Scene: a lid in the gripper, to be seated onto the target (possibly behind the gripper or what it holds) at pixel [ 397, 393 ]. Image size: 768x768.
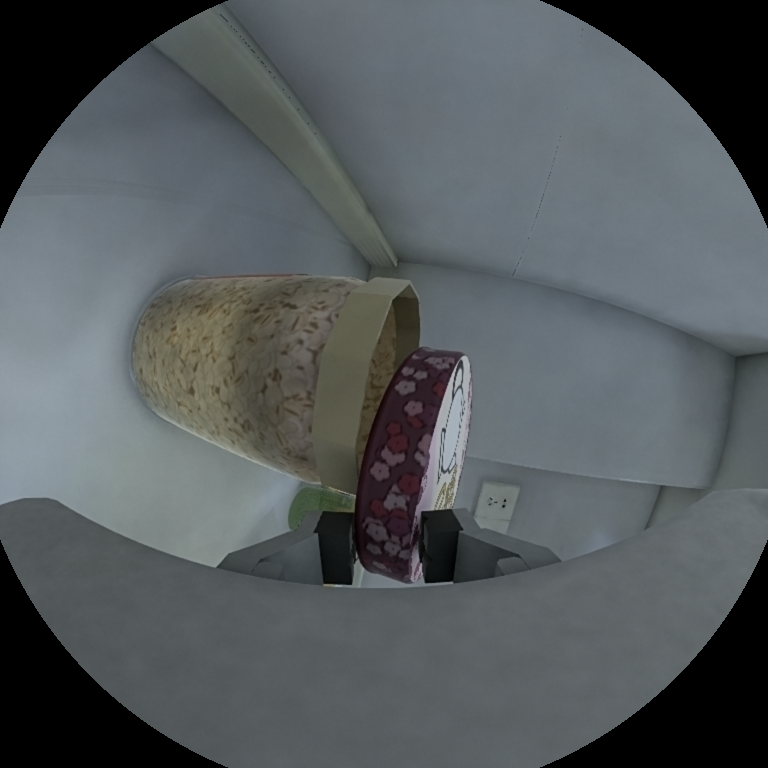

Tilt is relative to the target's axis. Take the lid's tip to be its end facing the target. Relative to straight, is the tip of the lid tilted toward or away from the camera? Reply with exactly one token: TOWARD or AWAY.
AWAY

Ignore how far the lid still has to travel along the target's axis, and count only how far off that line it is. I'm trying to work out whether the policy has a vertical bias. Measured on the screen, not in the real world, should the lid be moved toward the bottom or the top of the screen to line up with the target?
Top

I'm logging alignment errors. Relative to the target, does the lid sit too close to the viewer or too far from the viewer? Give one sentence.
It sits too far from the viewer.

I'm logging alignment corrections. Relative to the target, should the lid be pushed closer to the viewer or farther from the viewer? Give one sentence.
It should be pushed closer to the viewer.
